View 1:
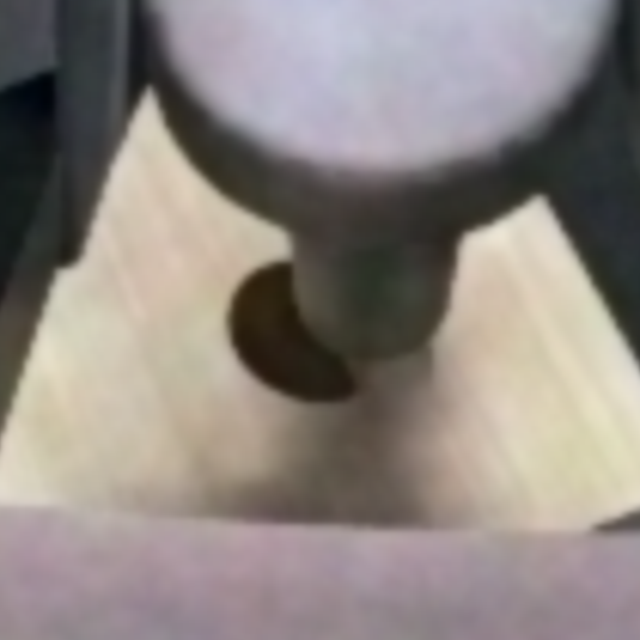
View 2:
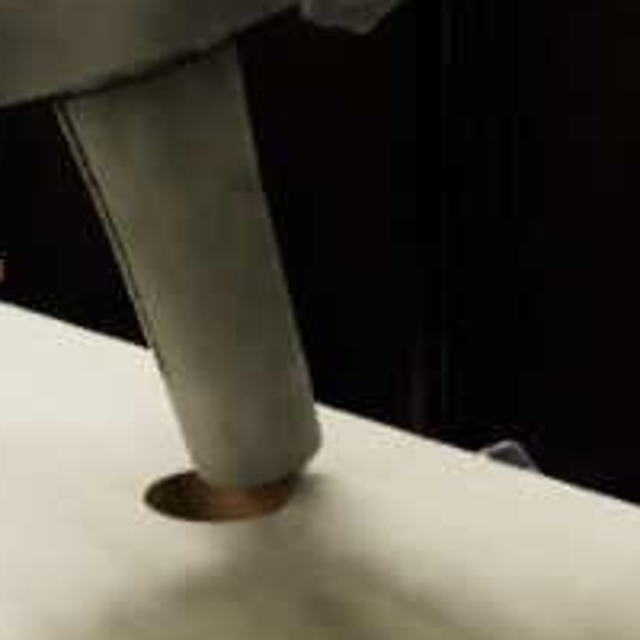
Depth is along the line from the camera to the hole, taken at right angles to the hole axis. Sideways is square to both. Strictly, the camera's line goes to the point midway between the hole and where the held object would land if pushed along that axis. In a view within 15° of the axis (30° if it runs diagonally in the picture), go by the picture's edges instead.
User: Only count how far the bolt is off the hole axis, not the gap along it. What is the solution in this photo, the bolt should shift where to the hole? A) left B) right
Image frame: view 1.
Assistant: A

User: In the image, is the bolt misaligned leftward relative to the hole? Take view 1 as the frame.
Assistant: No

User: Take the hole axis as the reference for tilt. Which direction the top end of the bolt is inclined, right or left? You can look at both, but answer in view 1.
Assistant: It is inclined to the left.

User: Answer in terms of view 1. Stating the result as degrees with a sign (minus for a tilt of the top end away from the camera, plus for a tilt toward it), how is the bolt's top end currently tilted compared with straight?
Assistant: +13°

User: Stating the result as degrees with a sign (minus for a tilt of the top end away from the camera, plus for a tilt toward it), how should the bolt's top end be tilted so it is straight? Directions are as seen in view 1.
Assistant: -13°

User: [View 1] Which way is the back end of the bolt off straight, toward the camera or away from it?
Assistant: Toward the camera, by 13°.

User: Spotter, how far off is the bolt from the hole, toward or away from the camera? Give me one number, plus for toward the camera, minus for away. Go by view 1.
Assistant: -4.7 mm
